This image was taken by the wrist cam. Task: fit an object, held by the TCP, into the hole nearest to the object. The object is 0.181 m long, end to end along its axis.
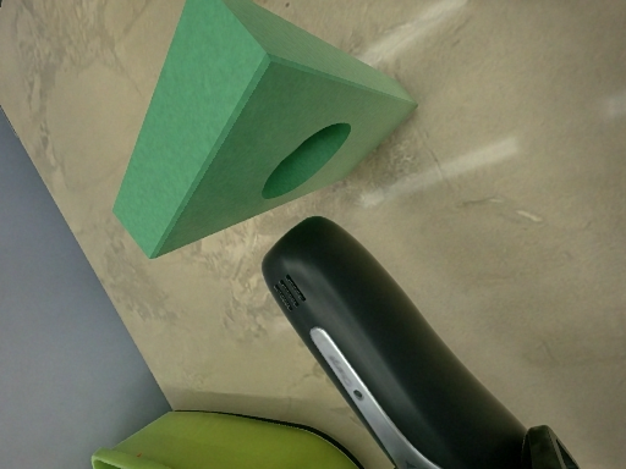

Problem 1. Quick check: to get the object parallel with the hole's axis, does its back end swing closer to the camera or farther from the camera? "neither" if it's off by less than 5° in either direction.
neither
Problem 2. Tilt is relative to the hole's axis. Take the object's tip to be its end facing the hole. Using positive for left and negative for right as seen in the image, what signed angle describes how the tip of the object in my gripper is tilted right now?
2°
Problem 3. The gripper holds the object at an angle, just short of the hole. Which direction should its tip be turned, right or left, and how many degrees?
Right, 2 degrees
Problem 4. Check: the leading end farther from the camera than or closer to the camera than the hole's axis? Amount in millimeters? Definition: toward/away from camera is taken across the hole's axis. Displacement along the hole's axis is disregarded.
7.0 mm farther
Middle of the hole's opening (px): (307, 163)
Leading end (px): (285, 234)
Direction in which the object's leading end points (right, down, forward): [-0.66, -0.75, 0.05]
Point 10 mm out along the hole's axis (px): (328, 188)
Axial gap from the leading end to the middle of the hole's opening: 11.4 mm
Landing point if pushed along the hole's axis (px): (263, 207)
